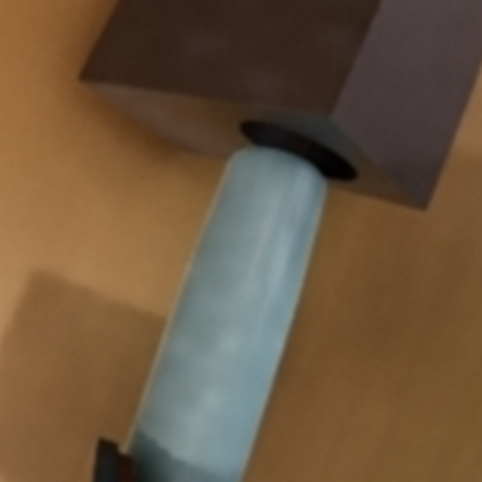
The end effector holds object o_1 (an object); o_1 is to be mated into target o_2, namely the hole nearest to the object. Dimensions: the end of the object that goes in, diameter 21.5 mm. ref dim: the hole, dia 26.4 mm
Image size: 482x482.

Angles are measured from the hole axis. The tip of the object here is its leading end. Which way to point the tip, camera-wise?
Toward the camera.

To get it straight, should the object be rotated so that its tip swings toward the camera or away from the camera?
Toward the camera

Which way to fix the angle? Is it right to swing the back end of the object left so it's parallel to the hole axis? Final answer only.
Yes

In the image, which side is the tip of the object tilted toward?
Left

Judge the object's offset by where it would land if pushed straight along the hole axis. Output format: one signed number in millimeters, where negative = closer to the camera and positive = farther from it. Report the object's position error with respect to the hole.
-5

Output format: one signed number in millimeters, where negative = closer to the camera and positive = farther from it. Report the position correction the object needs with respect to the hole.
5
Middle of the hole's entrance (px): (297, 151)
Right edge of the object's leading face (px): (326, 179)
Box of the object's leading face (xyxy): [236, 142, 327, 184]
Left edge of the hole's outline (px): (238, 125)
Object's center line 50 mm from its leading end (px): (200, 411)
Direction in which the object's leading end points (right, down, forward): [0.30, -0.92, 0.24]
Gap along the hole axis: 5 mm
